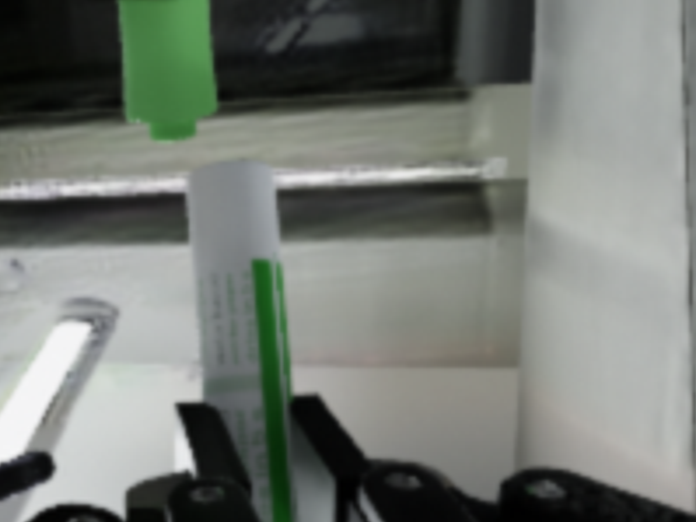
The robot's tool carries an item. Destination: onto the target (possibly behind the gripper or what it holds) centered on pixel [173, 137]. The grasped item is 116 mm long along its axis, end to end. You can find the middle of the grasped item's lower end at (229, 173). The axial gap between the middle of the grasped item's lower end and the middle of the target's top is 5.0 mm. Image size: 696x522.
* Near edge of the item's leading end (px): (229, 158)
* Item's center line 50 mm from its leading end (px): (249, 430)
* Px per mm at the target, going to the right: 4.9
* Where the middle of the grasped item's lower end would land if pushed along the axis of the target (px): (227, 146)
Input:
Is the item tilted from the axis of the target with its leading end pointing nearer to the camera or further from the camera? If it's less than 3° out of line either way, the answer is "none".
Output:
Further
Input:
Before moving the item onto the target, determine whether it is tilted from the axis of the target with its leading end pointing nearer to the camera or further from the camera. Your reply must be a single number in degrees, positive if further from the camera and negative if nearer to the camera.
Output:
33
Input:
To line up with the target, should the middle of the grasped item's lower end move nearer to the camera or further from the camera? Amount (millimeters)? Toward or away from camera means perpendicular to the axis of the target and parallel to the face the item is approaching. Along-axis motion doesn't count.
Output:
Unclear from this view: somewhere between 1.0 mm further and 14.0 mm further. A closer look or another angle would help.
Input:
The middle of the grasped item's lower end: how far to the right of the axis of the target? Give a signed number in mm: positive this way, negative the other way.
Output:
10.6
